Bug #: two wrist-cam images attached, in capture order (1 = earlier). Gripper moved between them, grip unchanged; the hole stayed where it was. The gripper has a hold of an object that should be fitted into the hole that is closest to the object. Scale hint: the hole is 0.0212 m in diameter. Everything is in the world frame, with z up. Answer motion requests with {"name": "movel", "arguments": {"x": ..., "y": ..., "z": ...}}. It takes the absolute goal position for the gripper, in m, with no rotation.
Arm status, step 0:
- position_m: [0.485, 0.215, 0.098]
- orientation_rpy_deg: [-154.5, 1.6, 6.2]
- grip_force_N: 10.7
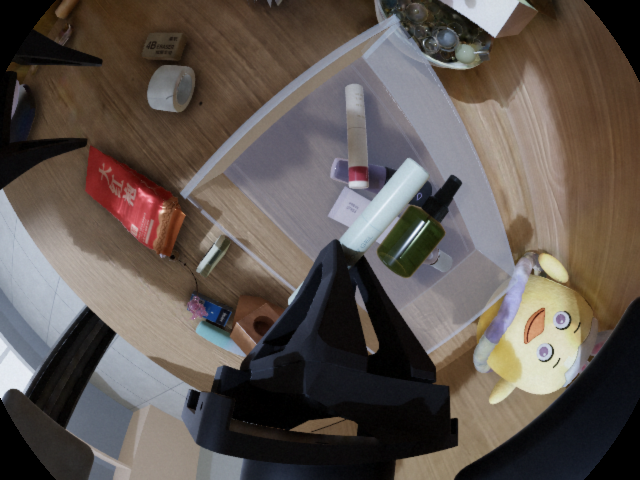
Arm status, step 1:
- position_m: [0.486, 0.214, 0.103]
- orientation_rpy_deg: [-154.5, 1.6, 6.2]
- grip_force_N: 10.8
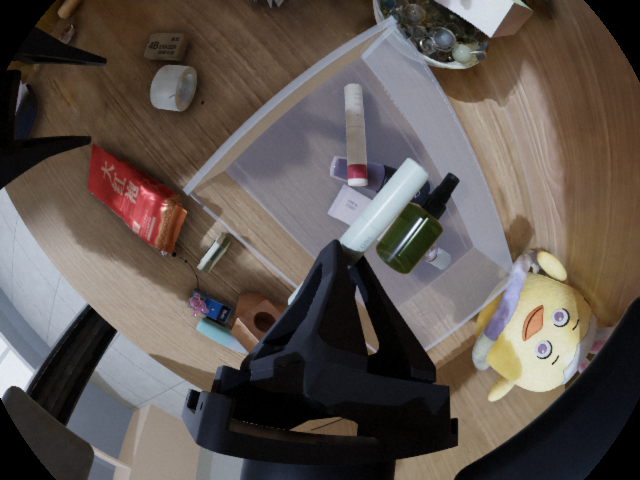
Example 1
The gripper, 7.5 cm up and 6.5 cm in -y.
{"name": "movel", "arguments": {"x": 0.486, "y": 0.149, "z": 0.178}}
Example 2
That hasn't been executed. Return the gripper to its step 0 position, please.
{"name": "movel", "arguments": {"x": 0.485, "y": 0.215, "z": 0.098}}
